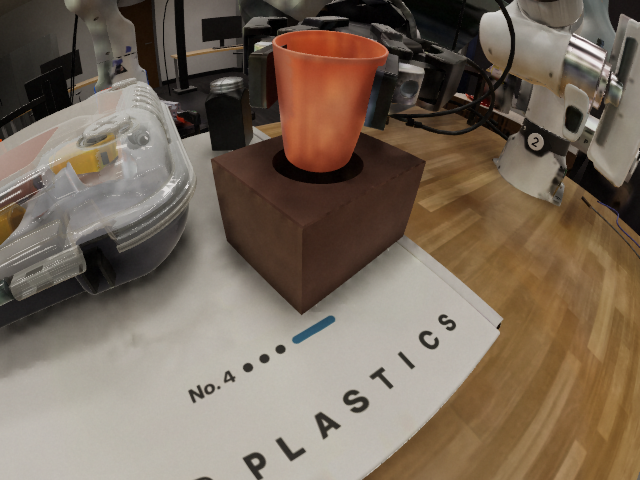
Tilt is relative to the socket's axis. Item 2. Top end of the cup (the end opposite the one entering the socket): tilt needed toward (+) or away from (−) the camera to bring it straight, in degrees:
-12°

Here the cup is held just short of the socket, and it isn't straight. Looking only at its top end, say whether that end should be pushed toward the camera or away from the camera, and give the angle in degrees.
Away from the camera, 12°

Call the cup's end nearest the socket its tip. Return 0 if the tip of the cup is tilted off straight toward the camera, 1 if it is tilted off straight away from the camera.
1

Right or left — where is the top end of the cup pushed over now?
It is pushed over to the right.
